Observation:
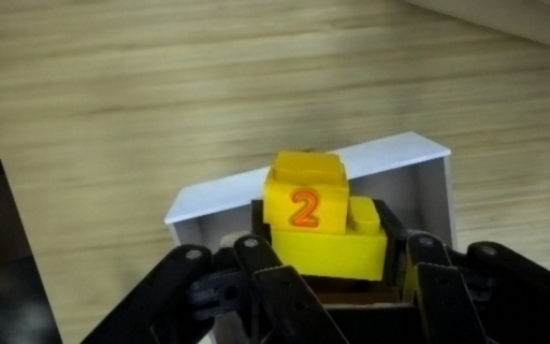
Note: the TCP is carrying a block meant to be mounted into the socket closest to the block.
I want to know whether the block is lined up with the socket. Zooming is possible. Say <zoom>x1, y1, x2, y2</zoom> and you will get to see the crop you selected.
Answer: <zoom>160, 94, 410, 344</zoom>
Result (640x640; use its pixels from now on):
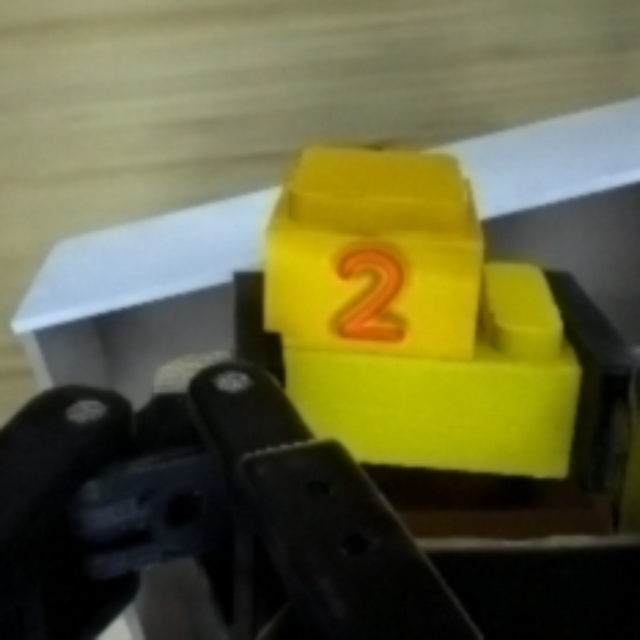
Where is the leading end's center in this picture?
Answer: [410, 413]
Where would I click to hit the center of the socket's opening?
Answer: [441, 456]
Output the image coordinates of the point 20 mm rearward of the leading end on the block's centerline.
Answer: [418, 307]
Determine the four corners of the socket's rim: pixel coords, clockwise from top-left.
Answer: [307, 413], [537, 410], [598, 507], [323, 513]
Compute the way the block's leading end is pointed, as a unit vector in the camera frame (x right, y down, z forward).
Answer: [-0.03, 0.95, 0.31]
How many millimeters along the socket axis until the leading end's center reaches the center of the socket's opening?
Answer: 19.4 mm
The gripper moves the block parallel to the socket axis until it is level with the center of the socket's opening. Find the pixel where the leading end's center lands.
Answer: [403, 510]
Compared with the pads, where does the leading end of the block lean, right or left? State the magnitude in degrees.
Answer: 0.6 degrees left
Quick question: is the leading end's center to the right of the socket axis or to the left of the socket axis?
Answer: Left
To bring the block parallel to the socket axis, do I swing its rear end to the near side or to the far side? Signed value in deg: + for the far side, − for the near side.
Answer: +0.9
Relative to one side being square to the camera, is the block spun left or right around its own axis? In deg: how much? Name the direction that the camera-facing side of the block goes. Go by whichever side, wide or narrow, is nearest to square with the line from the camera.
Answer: 3.2 degrees right
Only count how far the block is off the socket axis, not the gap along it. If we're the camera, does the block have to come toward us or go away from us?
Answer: away from us
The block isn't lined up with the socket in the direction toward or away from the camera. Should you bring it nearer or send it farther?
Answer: Farther
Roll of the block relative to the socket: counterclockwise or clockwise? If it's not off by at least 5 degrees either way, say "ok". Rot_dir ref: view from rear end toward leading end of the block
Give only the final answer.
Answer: Clockwise
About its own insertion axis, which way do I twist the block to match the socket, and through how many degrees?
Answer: Counterclockwise, through 9.9 degrees.
